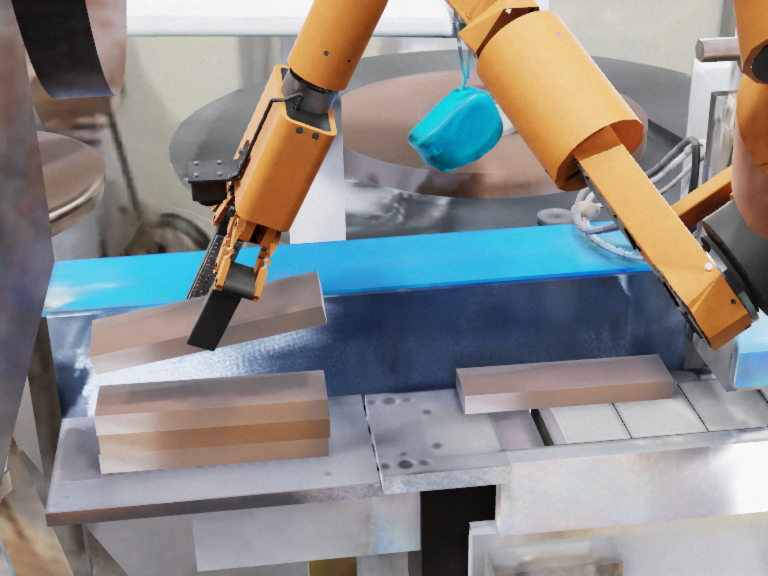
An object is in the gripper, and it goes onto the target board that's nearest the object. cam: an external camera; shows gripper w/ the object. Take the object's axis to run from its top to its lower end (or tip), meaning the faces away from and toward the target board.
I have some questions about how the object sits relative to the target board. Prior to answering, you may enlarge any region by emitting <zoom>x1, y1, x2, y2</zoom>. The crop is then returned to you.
<zoom>10, 166, 420, 576</zoom>
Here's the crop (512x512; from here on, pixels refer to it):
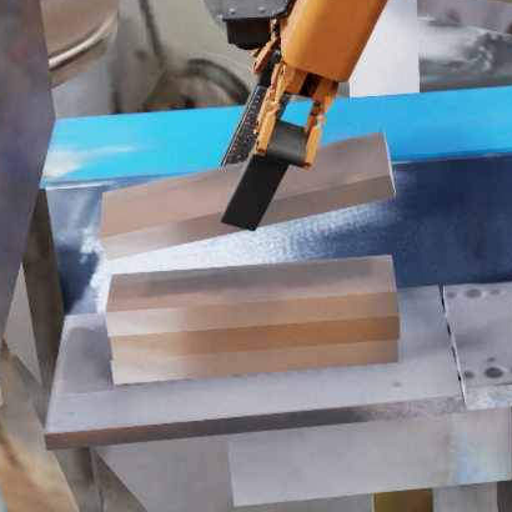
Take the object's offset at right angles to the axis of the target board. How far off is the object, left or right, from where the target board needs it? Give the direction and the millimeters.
3 mm right
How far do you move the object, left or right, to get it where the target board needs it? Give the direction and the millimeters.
3 mm left
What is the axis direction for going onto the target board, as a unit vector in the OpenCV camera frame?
[0.02, 0.90, 0.44]
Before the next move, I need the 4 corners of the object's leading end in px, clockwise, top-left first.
x=111, y=214, x=389, y=152, x=396, y=196, x=107, y=261
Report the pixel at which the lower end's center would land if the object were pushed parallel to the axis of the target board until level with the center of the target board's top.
x=257, y=279
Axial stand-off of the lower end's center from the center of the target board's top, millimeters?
52 mm
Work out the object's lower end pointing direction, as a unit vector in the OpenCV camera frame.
[0.17, 0.79, 0.59]
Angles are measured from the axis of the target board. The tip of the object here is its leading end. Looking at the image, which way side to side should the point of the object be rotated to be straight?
Left
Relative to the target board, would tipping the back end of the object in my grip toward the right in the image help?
Yes
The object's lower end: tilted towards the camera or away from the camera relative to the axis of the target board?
Away
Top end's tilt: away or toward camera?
toward
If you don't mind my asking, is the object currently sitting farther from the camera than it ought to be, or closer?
farther
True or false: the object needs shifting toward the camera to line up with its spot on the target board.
True
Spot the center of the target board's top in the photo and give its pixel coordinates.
x=252, y=282
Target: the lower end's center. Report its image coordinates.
x=251, y=205
